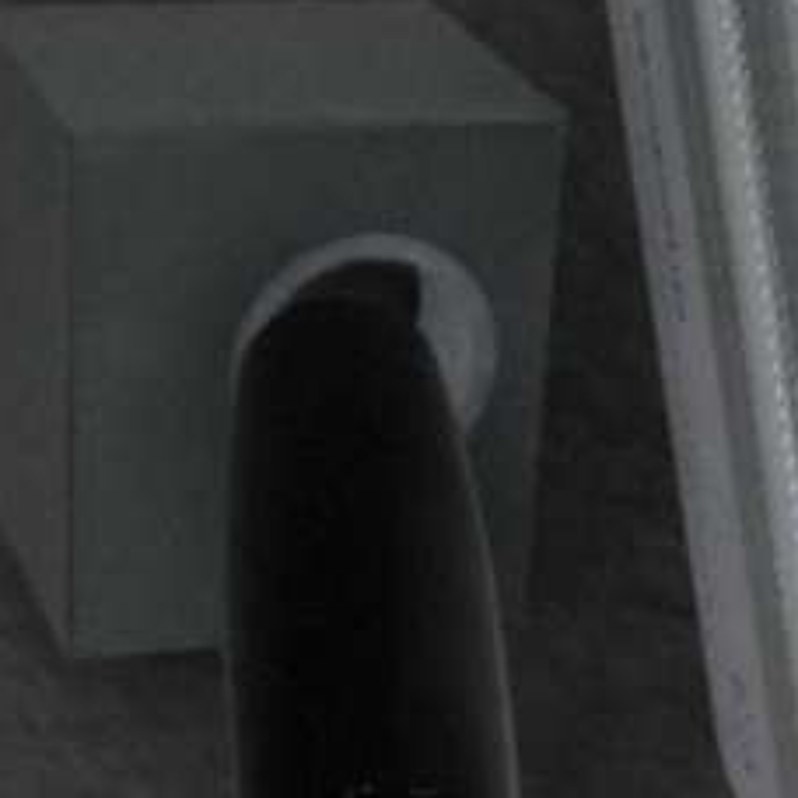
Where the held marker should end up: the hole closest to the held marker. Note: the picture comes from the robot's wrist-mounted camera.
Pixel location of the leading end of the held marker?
[338, 376]

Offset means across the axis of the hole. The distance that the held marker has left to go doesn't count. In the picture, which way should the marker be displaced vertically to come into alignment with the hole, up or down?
Down

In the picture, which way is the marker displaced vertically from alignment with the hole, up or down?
Up

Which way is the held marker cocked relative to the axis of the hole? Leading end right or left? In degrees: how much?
right, 14°

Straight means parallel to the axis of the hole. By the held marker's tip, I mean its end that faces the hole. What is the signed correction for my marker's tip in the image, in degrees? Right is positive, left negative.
-14°

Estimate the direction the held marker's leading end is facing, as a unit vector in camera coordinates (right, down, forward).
[-0.08, -0.62, 0.78]

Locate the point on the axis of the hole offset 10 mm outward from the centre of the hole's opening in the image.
[410, 424]

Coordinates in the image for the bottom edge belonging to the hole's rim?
[366, 475]

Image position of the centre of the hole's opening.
[364, 369]

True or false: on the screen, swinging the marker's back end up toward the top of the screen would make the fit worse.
False

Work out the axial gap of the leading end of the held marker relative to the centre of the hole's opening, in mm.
13 mm

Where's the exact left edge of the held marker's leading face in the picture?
[234, 376]

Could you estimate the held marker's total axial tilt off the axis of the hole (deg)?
16°
